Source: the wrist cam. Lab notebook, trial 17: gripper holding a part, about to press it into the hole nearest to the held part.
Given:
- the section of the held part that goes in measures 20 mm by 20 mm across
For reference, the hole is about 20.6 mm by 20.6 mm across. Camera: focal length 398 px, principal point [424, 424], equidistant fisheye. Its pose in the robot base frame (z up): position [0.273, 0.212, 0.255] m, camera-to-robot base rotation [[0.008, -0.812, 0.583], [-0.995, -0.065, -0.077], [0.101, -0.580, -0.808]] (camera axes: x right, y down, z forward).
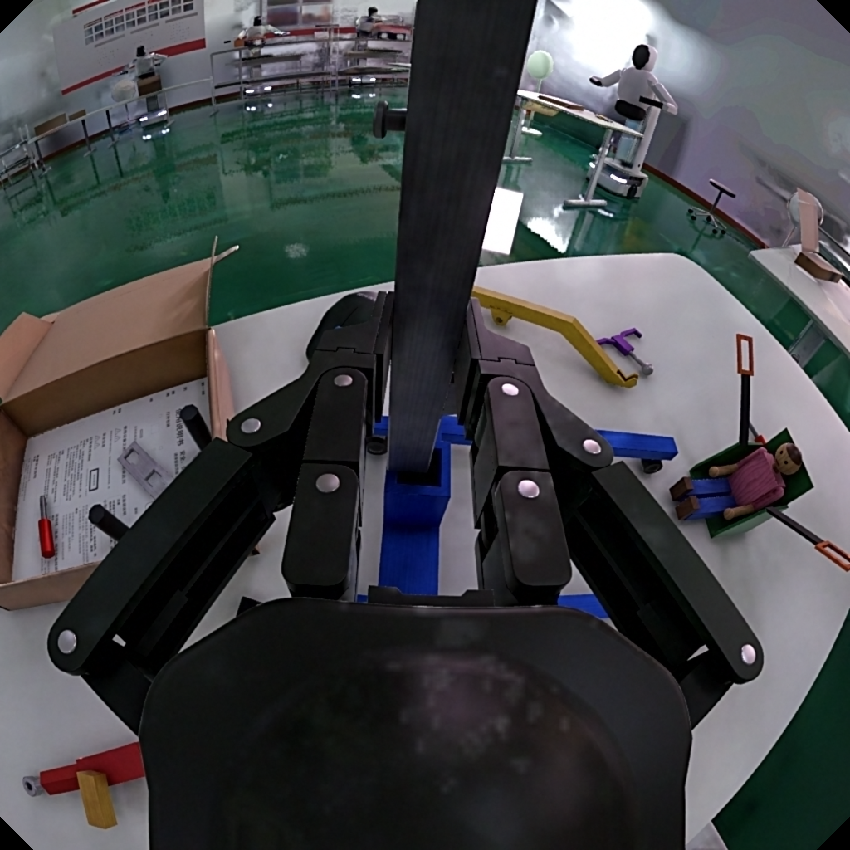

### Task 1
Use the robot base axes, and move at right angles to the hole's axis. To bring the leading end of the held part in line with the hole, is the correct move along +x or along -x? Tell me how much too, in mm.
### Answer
5 mm -x
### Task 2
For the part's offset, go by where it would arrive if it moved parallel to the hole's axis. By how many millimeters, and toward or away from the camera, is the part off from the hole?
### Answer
5 mm away from the camera.
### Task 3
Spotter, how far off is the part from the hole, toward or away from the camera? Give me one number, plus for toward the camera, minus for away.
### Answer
-5 mm
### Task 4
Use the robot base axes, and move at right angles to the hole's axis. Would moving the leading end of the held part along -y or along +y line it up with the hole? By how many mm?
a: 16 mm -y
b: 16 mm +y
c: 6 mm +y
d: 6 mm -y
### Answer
d
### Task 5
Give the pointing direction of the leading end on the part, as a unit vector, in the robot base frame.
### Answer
[0.08, 0.00, -1.00]
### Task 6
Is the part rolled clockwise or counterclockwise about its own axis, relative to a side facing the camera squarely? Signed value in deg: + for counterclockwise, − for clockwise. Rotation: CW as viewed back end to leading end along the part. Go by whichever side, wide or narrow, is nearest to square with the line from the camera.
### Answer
4.1
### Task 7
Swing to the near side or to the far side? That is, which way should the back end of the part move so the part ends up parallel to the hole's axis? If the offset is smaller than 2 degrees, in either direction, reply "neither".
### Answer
far side
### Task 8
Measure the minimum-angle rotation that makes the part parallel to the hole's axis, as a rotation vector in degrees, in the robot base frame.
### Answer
[0, 4, 0]
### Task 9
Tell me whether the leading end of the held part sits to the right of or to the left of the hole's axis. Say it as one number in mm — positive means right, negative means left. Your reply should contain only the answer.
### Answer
-6
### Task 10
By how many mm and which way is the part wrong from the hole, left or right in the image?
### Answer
6 mm left
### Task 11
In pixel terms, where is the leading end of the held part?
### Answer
[408, 454]
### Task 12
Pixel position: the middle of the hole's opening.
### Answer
[418, 465]
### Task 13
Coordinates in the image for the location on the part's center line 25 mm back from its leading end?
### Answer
[411, 428]
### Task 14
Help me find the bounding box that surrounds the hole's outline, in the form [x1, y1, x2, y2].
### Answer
[395, 445, 440, 486]
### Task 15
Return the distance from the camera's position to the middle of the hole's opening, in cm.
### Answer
19.7 cm
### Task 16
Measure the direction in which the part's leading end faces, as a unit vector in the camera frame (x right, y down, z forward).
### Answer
[-0.10, 0.52, 0.85]
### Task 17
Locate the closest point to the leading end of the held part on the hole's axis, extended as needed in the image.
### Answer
[419, 464]
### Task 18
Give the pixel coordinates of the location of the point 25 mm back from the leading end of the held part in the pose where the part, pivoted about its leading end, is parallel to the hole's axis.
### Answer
[411, 425]
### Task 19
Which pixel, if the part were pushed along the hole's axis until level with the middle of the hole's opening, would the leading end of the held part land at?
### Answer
[408, 456]
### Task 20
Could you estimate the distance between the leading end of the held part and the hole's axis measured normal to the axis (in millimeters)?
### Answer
8
